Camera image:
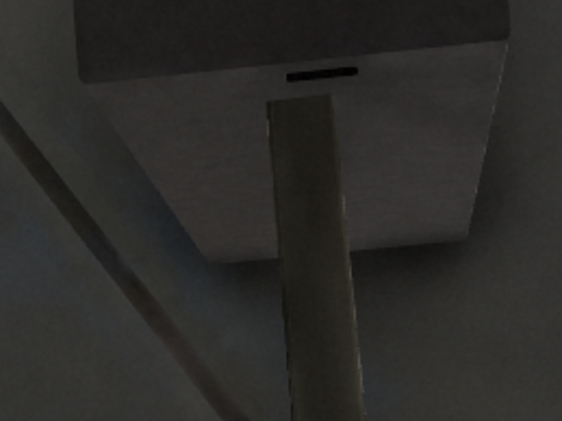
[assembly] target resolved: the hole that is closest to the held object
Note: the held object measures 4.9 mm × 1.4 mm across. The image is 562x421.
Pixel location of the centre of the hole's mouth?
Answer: x=321, y=74
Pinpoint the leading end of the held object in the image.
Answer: x=299, y=102
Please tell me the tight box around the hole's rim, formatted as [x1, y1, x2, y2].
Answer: [283, 66, 358, 82]
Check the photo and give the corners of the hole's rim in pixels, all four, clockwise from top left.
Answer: x=283, y=73, x=357, y=66, x=358, y=74, x=285, y=82
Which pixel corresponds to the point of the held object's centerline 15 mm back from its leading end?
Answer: x=317, y=294
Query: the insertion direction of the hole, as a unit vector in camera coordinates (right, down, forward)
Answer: [-0.08, -1.00, 0.05]
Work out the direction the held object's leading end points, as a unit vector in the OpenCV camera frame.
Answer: [-0.08, -0.95, 0.29]
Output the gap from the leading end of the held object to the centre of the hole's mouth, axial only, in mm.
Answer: 3.3
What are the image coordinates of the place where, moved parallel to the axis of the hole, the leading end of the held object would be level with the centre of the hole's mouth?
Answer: x=296, y=57
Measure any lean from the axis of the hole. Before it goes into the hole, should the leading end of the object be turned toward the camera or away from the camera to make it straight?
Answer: toward
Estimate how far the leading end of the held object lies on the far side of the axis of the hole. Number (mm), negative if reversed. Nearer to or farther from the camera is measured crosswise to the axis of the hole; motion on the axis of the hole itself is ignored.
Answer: -4.2
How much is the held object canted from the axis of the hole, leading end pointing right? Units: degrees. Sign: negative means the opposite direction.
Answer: -1
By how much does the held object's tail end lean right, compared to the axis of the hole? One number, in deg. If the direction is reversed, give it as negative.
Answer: +1
